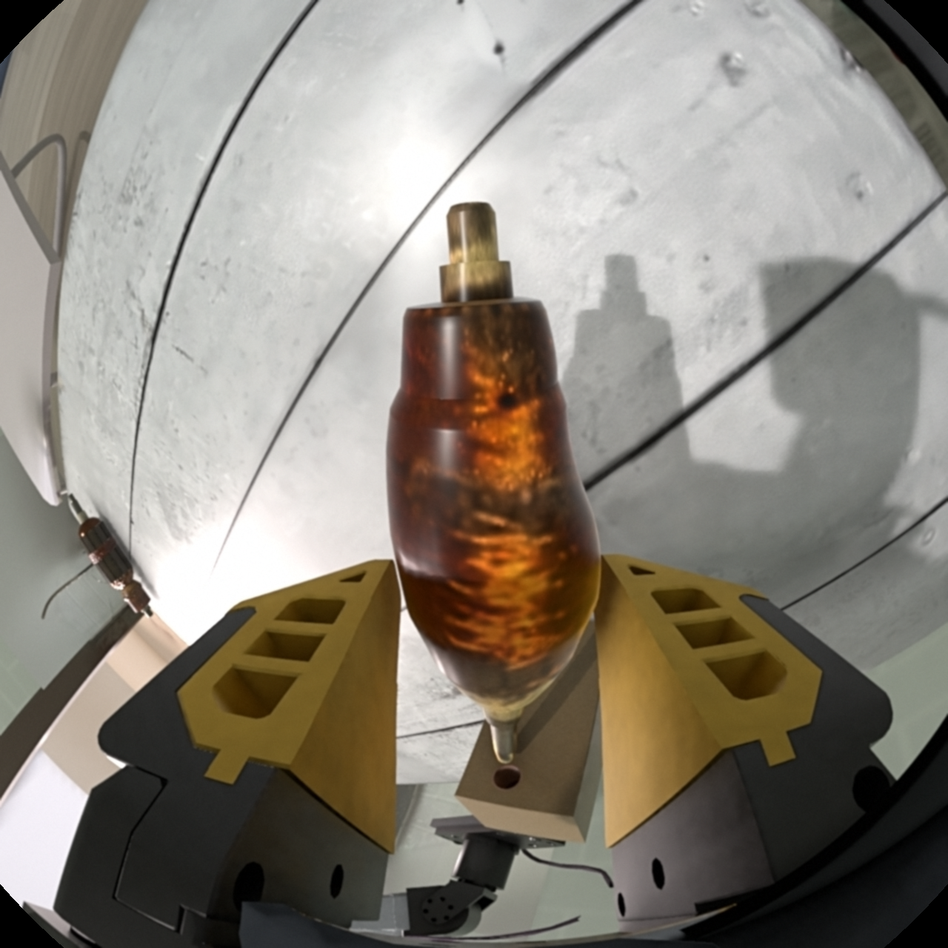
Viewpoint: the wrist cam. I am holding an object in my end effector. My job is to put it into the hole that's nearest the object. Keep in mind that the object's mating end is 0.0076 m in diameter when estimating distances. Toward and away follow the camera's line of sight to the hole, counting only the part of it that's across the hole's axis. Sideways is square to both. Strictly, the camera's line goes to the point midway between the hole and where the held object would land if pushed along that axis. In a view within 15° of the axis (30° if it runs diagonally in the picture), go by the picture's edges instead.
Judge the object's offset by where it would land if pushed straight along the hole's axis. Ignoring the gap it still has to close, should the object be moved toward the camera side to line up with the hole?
Yes
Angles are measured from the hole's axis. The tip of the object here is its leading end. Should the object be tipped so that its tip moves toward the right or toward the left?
Its tip should move toward the right.
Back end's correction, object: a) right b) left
b
